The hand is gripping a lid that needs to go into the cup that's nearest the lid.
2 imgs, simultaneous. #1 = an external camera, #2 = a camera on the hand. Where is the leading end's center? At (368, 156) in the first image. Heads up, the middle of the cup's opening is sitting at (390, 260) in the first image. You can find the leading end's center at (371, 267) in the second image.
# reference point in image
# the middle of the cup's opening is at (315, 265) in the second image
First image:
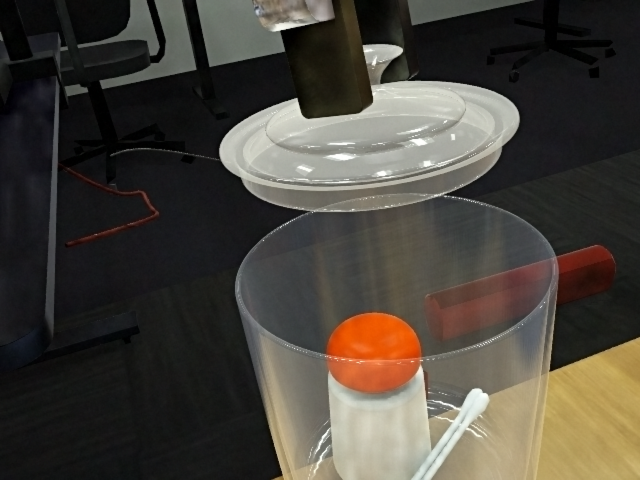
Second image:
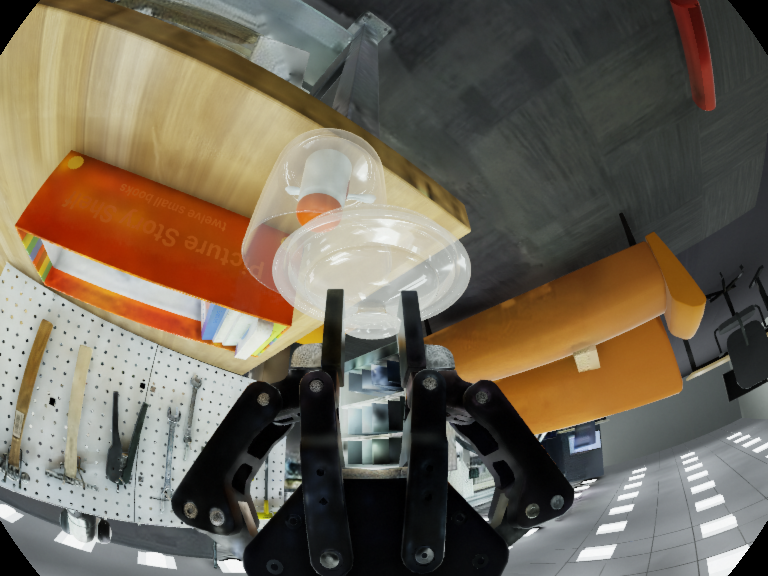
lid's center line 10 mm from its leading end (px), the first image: (365, 126)
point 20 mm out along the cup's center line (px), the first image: (385, 197)
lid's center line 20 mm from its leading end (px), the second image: (371, 302)
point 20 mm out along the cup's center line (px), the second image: (312, 294)
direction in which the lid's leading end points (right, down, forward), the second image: [-0.02, -0.84, 0.55]
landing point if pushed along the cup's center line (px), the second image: (371, 240)
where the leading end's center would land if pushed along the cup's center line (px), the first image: (372, 202)
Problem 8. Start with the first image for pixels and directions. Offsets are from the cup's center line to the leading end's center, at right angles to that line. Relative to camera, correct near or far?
Near
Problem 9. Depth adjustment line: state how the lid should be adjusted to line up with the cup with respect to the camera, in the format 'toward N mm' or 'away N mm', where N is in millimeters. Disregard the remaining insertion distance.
toward 39.1 mm
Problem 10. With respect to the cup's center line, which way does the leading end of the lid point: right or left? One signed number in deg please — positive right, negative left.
1.0
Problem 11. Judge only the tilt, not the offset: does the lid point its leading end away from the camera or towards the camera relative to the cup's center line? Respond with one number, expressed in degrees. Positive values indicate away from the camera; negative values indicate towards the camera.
-0.8
